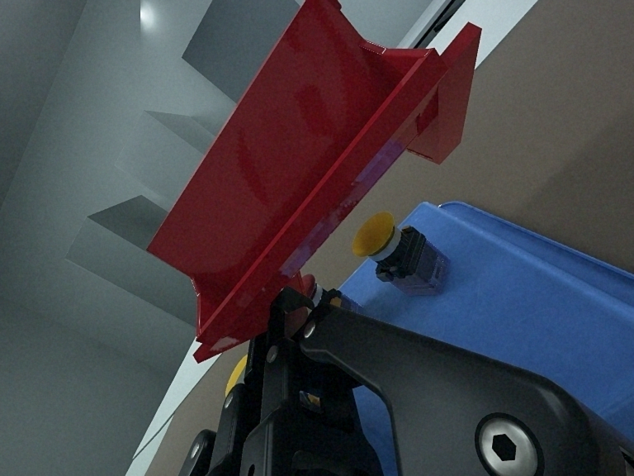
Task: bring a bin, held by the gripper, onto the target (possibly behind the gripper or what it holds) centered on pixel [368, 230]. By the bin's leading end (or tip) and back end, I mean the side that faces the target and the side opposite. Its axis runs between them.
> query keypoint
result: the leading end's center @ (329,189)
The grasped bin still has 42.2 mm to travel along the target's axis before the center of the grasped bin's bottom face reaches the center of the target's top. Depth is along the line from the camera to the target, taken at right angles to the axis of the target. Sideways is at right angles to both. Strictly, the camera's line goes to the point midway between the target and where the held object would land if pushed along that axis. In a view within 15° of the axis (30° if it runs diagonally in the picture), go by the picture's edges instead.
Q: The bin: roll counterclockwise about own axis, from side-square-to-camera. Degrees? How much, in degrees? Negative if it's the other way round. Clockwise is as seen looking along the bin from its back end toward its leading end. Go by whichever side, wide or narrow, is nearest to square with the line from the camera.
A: -6

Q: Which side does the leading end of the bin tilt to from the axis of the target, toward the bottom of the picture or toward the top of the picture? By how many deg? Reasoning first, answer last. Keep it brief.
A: Leading end at (329,189)
50 mm back along its center line: (269,143)
If it were straight, that would be at (269,140)
The difference has a component of 2.4 px toward the bottom of the picture
At about 1.64 px/mm, that's 2.4 / 1.64 = 1.5 mm
Its back end leans asin(1.5 / 50) = 2° that way, so its leading end points toward the top of the picture
Answer: Up, 2°

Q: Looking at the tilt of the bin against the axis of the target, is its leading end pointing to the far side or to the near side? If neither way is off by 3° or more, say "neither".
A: Far side

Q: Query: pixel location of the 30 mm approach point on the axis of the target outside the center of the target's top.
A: (337,206)

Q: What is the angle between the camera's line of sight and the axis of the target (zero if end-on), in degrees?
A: 66°

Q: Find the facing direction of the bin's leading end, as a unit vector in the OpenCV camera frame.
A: [0.74, 0.47, 0.47]

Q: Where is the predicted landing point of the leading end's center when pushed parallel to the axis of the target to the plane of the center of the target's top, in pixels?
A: (372,225)

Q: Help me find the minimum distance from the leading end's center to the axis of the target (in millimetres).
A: 4.9 mm
